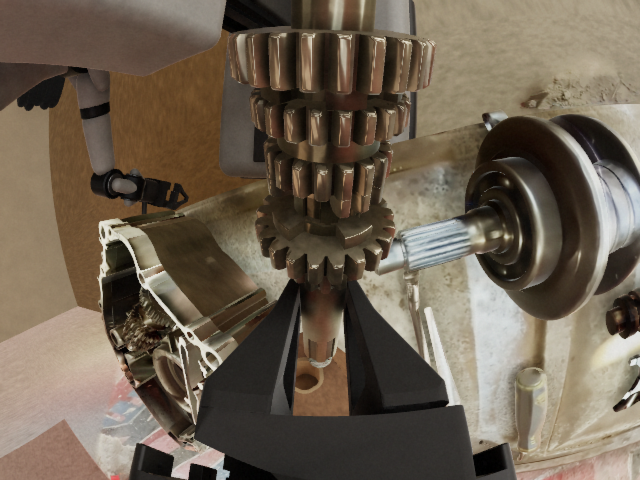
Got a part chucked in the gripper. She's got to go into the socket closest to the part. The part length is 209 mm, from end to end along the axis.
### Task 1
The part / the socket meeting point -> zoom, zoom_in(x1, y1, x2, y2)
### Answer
zoom_in(270, 280, 390, 400)
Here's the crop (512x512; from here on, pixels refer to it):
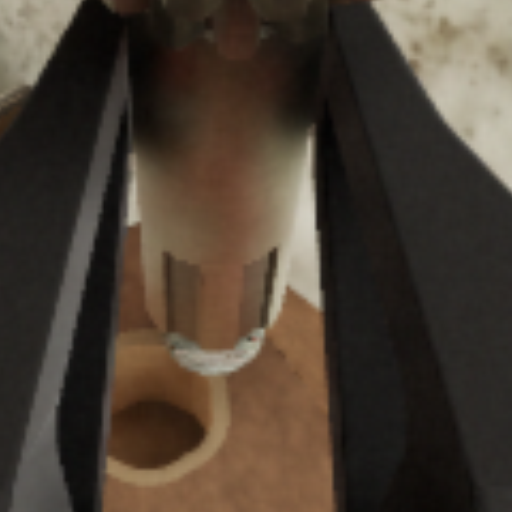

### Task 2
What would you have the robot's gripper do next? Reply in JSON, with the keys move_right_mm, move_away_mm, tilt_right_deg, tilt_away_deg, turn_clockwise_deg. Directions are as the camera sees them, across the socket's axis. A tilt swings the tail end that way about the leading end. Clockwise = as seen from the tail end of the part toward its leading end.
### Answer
{"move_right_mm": -11.0, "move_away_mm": -9.7, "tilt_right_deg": 0, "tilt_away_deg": -1, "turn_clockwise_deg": 0}
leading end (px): [211, 328]
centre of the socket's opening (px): [146, 405]
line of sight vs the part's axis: 22 degrees
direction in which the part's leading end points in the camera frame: [-0.02, 0.71, 0.70]
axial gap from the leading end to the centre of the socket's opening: 10.5 mm
